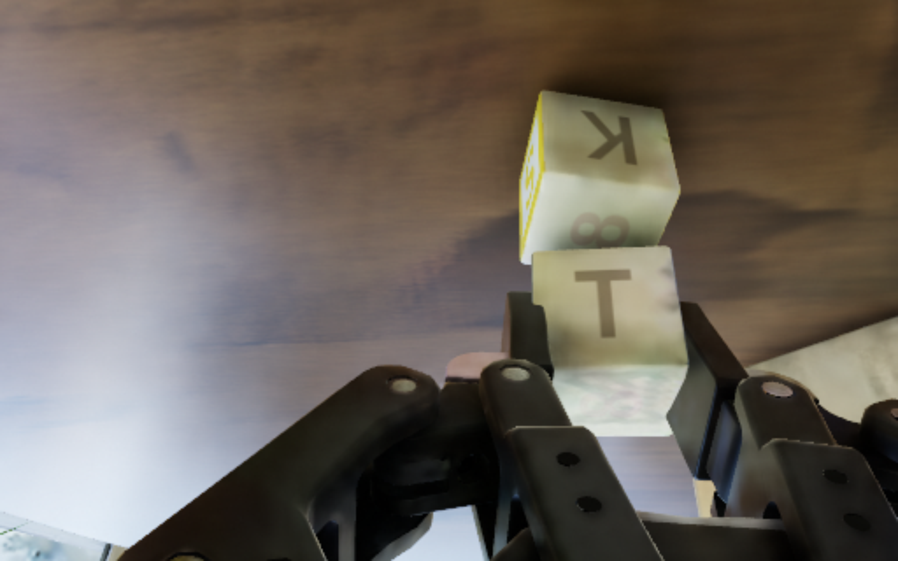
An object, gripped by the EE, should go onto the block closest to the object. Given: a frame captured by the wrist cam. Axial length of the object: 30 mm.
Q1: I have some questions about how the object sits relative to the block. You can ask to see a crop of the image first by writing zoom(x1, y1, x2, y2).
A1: zoom(430, 120, 790, 480)
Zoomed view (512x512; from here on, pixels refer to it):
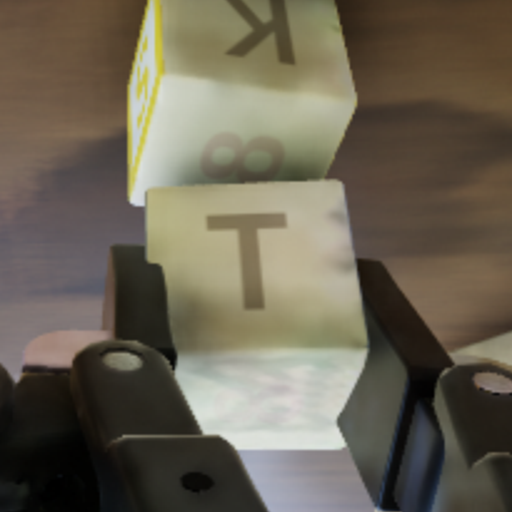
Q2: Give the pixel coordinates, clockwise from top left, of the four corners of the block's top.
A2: x=161, y=72, x=362, y=99, x=302, y=232, x=126, y=209
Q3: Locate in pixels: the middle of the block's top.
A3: x=237, y=157
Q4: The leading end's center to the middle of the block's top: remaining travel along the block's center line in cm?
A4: 0.3 cm
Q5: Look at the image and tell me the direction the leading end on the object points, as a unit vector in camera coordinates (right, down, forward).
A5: [0.05, -0.78, 0.62]
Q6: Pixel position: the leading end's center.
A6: x=239, y=240
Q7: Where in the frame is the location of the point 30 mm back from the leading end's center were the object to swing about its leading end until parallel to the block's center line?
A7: x=250, y=394
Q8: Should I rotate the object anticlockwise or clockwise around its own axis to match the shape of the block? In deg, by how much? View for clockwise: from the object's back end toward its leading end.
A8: Clockwise, 13 degrees
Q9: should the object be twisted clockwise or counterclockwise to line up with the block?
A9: clockwise
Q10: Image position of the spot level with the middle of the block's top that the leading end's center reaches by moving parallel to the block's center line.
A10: x=238, y=228
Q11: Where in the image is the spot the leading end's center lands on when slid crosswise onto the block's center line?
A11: x=238, y=170
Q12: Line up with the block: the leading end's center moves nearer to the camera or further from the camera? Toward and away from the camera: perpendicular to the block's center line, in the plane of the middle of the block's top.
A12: Nearer
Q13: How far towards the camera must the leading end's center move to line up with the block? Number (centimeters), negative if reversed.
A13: 1.6
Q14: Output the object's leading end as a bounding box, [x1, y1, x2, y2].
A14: [143, 176, 343, 295]
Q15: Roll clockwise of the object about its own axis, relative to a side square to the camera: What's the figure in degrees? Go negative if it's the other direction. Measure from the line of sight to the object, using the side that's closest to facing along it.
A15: 5
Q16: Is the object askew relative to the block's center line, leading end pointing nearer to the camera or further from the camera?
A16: Nearer
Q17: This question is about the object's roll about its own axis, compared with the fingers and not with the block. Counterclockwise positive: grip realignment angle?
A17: -9°
